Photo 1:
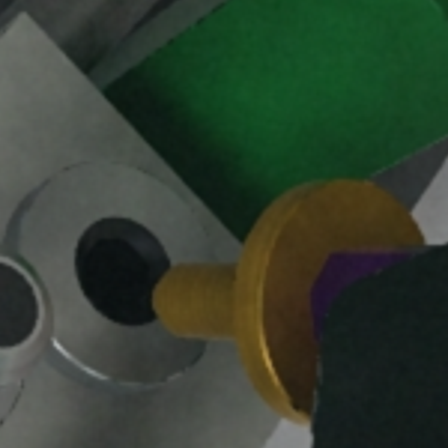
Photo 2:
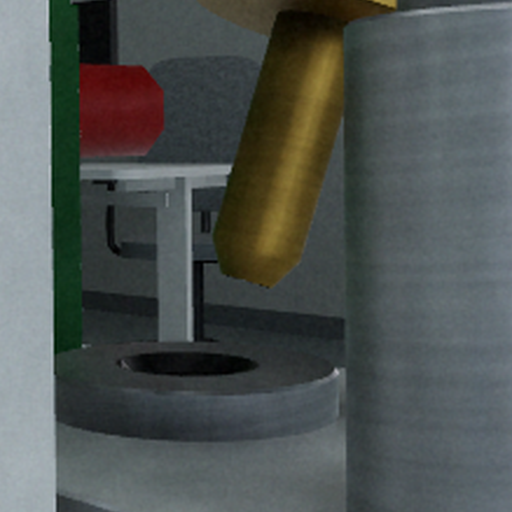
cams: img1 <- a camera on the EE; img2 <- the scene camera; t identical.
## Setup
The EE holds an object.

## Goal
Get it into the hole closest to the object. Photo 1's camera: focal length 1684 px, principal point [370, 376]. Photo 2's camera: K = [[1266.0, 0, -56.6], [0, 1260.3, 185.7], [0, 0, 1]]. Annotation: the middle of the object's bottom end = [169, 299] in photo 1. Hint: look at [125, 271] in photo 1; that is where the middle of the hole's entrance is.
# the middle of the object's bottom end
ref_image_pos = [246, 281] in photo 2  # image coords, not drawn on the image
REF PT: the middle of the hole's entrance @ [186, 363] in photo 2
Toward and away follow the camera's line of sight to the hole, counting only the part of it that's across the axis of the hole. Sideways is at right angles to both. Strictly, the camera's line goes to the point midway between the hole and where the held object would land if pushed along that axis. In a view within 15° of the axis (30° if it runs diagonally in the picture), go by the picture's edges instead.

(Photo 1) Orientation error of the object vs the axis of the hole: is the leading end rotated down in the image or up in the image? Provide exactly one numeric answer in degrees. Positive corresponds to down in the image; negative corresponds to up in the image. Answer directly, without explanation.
-17
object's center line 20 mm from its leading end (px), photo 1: [296, 303]
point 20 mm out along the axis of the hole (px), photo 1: [227, 215]
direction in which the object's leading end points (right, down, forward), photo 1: [-0.71, -0.05, 0.70]
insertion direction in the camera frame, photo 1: [-0.63, 0.24, 0.74]
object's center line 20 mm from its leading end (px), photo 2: [308, 67]
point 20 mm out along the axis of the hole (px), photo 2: [184, 141]
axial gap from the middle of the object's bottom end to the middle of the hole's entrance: 0.74 cm
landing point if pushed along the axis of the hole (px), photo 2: [247, 363]
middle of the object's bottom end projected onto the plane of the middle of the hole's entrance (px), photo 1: [132, 317]
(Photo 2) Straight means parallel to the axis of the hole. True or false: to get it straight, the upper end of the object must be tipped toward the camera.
True
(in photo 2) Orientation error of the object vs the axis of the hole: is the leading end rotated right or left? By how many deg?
left, 16 deg
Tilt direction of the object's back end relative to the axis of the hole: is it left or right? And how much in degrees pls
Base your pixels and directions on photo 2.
right, 16 deg
